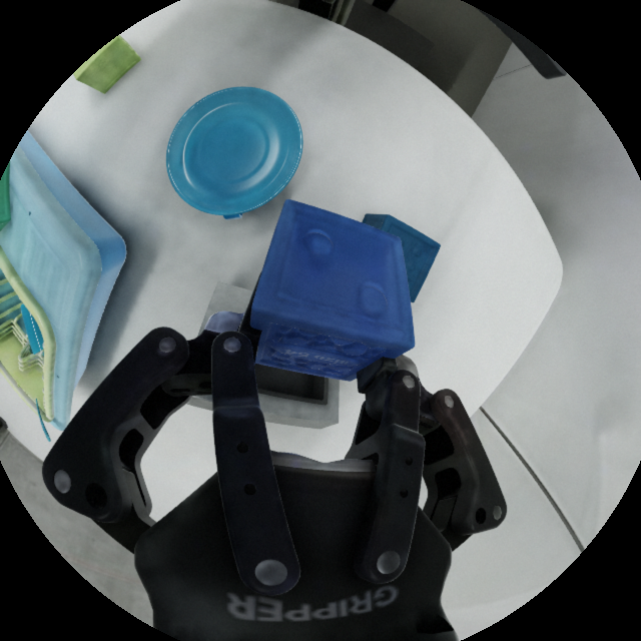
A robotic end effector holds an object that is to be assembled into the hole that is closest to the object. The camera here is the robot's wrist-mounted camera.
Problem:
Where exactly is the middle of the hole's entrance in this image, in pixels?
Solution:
(287, 354)
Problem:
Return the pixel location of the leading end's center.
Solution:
(306, 324)
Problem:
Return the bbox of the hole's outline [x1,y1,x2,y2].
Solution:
[240, 310, 326, 400]
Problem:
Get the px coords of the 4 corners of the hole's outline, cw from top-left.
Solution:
(255, 310), (326, 329), (323, 400), (240, 384)
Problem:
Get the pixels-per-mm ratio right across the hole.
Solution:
1.5
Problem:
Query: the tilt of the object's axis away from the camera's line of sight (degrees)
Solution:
29
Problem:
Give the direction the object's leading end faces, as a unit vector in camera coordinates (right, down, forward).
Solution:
[-0.31, 0.43, 0.85]
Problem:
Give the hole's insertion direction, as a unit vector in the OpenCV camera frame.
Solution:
[-0.39, 0.51, 0.77]
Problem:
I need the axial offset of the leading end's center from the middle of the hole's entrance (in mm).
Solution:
40
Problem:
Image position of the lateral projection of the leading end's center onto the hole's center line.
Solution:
(308, 324)
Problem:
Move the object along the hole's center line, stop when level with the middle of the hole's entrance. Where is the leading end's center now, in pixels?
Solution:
(286, 354)
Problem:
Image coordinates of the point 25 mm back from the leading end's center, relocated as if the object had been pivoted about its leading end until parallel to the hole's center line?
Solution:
(326, 297)
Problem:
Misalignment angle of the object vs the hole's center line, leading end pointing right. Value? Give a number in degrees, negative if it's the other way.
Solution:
5
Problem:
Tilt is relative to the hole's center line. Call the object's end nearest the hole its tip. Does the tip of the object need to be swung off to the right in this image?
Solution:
No.
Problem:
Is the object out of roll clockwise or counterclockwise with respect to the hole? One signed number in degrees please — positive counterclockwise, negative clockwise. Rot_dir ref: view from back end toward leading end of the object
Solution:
0
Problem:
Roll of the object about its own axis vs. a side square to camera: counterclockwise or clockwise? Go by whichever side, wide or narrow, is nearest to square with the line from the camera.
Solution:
Counterclockwise
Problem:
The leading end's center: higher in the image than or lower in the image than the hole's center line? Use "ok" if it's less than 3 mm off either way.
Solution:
ok
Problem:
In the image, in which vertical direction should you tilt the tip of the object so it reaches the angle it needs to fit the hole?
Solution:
Down
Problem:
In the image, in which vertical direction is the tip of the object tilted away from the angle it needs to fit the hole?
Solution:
Up
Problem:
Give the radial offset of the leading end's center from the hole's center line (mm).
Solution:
1
